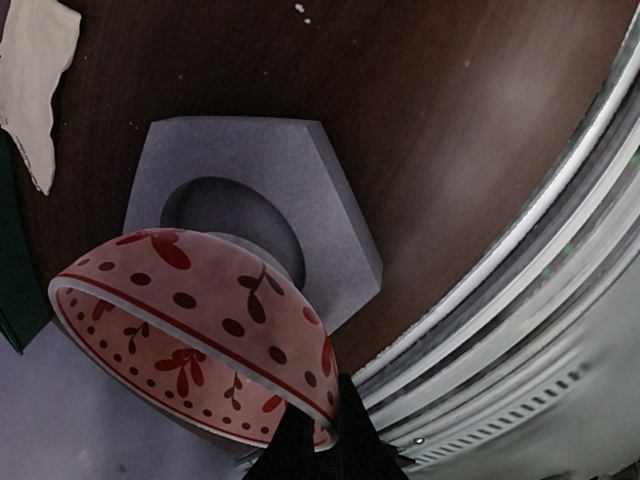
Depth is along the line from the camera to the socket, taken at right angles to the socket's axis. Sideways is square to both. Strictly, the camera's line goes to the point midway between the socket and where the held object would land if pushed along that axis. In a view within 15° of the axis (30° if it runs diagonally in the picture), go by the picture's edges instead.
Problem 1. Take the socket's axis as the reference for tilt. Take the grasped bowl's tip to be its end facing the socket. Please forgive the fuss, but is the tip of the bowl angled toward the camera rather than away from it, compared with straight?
Yes
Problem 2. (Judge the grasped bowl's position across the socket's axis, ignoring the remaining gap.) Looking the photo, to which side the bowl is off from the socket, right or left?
Right
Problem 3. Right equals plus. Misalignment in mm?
11.0 mm
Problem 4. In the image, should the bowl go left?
Yes
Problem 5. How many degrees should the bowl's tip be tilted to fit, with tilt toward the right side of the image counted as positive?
8°
